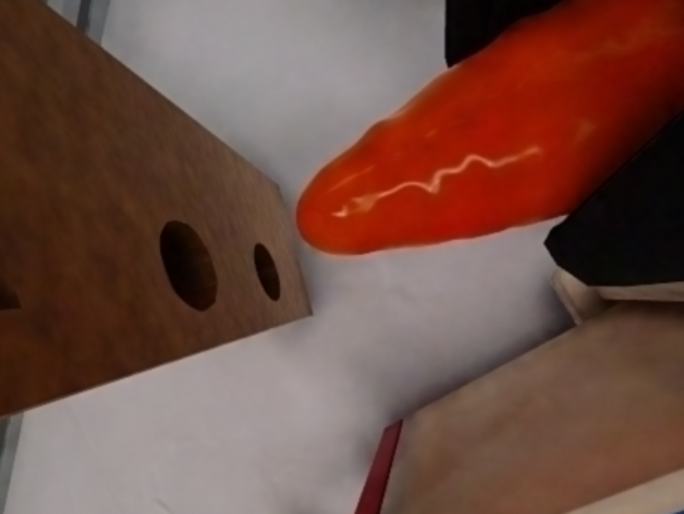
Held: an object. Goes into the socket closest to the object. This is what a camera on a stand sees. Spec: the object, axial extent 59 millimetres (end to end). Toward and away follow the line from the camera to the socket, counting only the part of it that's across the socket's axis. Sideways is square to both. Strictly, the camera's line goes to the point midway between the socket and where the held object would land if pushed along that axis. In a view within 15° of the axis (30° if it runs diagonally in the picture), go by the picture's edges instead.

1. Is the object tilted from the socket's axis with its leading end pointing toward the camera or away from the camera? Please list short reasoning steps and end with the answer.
If it were straight, the object would be seen about 77° from end-on
It's seen about 84° from end-on
Its tail end leans 84 - 77 = 7° away from the camera, so its leading end points toward the camera
=> toward

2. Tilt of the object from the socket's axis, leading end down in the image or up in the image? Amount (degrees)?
5° down

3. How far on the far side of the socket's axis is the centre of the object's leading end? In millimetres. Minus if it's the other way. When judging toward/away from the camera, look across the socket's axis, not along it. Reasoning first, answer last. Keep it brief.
Leading end at [298, 230], socket at [191, 265]
Gap along the axis ≈ 24.7 mm
Pushed straight in, it lands at [180, 268]
Its miss has a component of 10.7 px toward the camera
Scale that way ≈ 2.63 px/mm
Offset = 10.7 / 2.63 = 4.1 mm
=> -4.1

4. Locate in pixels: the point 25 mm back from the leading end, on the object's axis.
[434, 172]

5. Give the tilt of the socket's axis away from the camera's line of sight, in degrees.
60

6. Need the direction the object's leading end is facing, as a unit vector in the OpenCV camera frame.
[-0.93, 0.35, 0.14]

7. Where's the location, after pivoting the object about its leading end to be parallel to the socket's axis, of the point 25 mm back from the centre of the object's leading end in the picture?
[441, 184]

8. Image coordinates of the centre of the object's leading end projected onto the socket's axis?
[303, 229]
